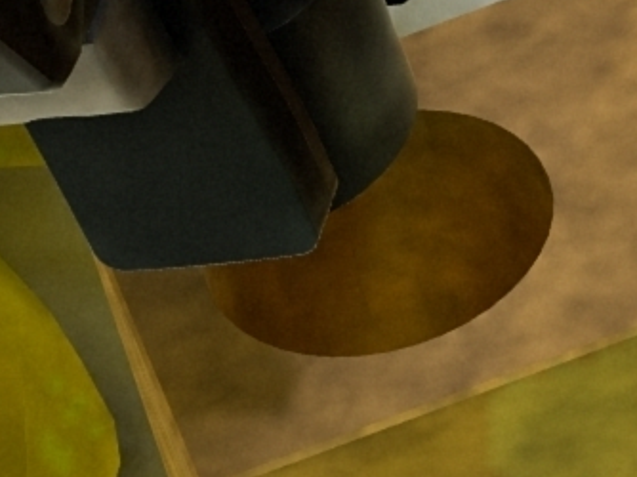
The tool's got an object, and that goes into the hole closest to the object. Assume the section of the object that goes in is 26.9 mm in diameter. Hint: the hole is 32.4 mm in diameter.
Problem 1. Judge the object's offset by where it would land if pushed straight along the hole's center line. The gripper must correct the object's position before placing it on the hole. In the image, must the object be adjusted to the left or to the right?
To the right

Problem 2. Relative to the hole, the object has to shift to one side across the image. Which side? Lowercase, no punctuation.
right

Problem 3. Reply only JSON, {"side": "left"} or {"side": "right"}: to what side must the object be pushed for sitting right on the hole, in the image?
{"side": "right"}

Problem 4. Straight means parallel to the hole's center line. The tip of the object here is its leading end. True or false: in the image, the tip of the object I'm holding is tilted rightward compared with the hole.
True

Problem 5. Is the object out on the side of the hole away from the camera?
No

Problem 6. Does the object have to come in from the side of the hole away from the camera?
No

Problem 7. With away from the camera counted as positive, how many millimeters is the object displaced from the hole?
-2.1 mm
